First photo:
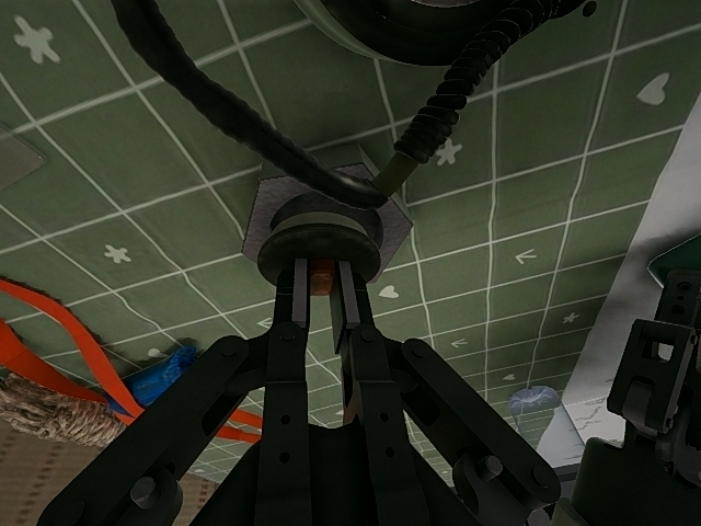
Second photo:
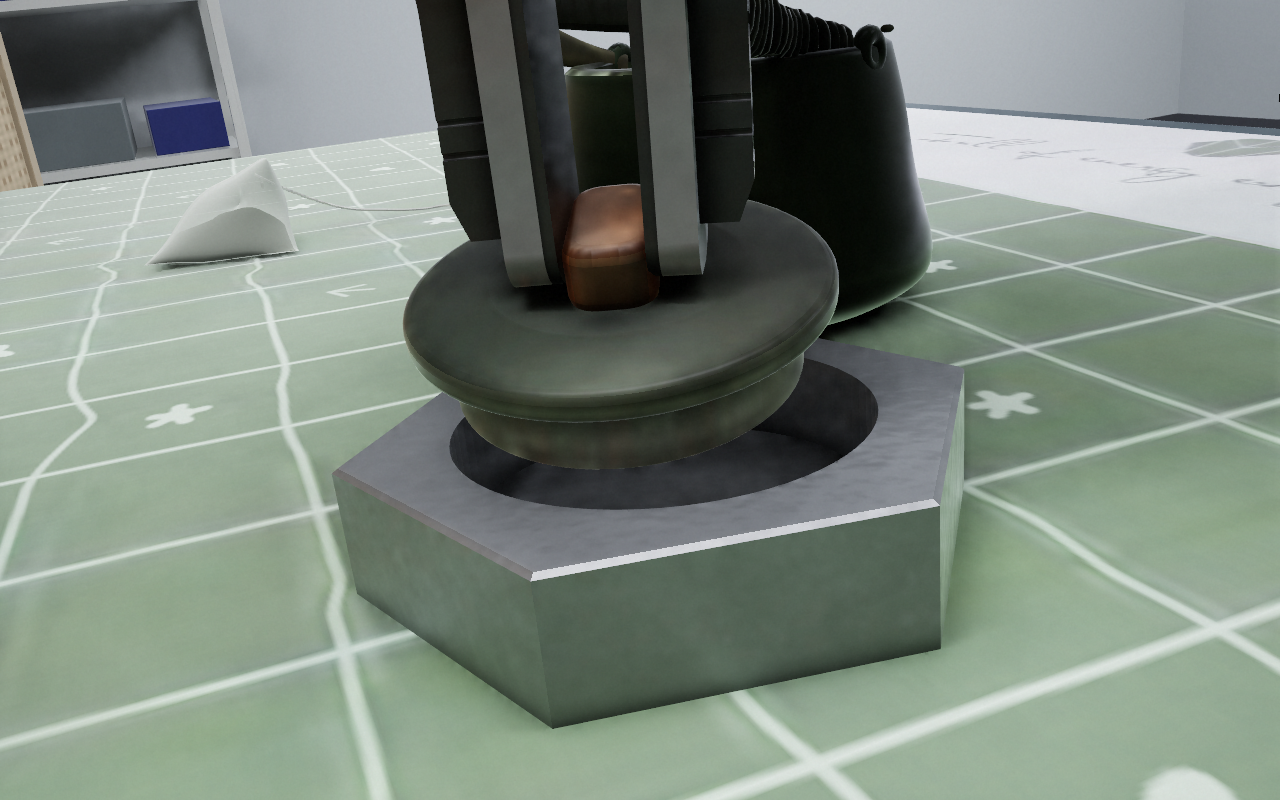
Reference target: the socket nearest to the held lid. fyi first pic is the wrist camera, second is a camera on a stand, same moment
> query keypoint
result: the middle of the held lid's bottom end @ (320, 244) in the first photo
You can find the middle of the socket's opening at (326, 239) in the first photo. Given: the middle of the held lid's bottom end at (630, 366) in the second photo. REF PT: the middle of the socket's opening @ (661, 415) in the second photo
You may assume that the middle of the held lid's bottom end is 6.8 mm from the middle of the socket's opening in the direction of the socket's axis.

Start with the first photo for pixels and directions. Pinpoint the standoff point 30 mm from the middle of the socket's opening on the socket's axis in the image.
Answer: (329, 281)
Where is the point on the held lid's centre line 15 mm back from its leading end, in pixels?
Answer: (320, 269)
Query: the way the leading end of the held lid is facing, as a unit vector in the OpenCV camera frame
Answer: [-0.06, -0.84, 0.55]
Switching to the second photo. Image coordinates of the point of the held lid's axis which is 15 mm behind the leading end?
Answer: (616, 272)
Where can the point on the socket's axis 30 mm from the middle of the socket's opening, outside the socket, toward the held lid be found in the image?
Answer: (641, 205)
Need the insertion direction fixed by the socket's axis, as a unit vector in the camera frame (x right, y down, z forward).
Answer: [0.10, 0.93, 0.34]
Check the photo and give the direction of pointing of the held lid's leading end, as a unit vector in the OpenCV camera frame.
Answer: [0.12, 0.83, 0.54]
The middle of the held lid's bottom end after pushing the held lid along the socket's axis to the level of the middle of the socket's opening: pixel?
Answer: (634, 410)
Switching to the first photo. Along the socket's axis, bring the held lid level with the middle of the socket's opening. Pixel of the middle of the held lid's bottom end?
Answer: (319, 235)
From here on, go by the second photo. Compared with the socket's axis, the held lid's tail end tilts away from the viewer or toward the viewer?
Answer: Toward
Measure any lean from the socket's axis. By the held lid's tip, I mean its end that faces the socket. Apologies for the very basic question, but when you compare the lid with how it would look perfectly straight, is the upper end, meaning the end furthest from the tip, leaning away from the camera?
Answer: No
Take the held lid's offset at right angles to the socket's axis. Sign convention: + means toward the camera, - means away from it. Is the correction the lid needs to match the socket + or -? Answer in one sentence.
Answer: The correction is +.
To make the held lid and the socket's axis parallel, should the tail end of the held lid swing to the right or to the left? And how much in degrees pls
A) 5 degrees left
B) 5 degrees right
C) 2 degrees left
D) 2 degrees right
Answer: D
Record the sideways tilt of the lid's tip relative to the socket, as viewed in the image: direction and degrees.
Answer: Right, 2°
